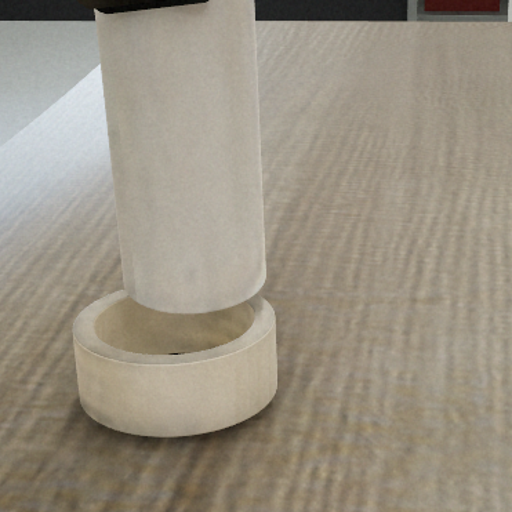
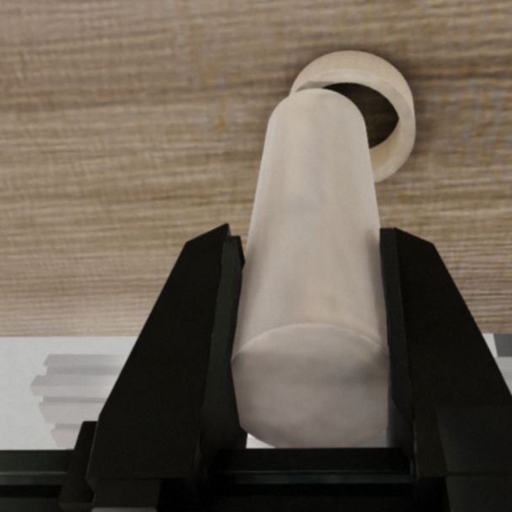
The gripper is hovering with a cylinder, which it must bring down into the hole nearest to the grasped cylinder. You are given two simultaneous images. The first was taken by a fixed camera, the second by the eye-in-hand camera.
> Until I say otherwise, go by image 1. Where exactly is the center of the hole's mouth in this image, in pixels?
(174, 318)
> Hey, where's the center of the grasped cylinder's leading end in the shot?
(195, 279)
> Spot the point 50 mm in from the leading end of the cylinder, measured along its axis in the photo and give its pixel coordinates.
(178, 47)
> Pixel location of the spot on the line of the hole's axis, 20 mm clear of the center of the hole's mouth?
(168, 226)
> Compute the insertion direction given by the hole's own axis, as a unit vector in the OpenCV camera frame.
[0.02, 0.92, 0.39]
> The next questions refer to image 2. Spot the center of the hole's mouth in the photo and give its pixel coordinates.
(347, 131)
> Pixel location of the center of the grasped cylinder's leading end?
(316, 133)
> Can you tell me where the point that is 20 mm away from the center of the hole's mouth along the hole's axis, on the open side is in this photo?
(343, 165)
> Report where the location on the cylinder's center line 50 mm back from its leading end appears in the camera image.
(315, 235)
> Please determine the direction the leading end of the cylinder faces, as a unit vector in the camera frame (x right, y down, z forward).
[0.03, -0.42, 0.91]
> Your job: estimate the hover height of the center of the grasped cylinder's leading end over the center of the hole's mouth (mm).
5 mm
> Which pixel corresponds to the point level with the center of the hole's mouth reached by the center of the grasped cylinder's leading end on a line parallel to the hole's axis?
(318, 125)
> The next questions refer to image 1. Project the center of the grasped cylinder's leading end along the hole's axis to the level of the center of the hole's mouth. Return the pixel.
(196, 301)
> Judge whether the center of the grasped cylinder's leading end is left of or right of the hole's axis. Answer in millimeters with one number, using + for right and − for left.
5
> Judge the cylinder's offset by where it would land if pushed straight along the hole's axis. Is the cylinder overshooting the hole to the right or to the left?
right
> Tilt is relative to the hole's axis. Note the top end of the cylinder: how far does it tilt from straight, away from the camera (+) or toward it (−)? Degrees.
-6°
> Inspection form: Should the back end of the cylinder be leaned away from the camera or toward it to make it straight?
The back end should be leaned 6° away from the camera.
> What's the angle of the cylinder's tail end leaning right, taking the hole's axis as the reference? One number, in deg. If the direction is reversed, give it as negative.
-1
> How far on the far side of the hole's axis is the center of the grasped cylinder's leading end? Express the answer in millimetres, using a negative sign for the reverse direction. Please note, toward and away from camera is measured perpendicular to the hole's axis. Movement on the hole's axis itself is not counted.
8
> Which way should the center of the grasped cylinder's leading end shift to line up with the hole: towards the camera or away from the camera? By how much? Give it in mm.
towards, 8 mm
